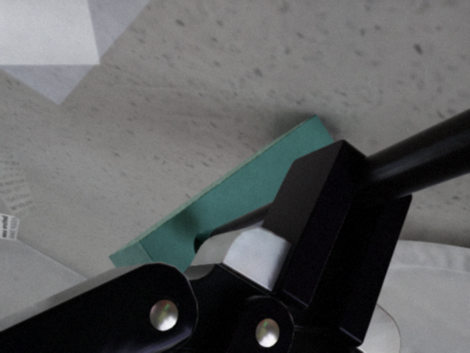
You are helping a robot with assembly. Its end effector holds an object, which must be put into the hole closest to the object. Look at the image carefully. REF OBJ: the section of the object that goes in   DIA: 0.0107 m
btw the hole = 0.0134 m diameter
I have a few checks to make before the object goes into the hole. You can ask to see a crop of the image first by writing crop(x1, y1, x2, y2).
crop(150, 200, 250, 300)
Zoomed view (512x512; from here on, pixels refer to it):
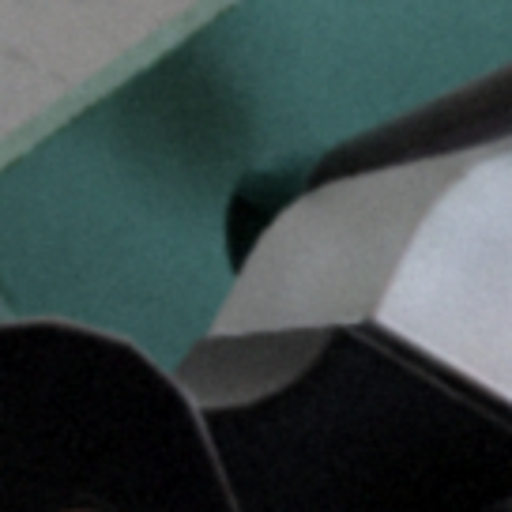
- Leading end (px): (361, 221)
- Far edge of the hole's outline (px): (389, 209)
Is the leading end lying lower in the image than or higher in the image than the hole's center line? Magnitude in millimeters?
Lower, 0.1 mm
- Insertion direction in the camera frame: [-0.51, 0.29, 0.81]
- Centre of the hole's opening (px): (311, 237)
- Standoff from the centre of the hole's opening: 11.1 mm
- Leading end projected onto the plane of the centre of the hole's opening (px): (284, 248)
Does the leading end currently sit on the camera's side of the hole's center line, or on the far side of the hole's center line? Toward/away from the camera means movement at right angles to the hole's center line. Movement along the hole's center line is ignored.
Camera's side
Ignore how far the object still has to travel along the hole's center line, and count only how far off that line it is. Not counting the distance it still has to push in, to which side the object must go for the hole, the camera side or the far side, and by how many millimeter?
To the far side, 2.3 mm.
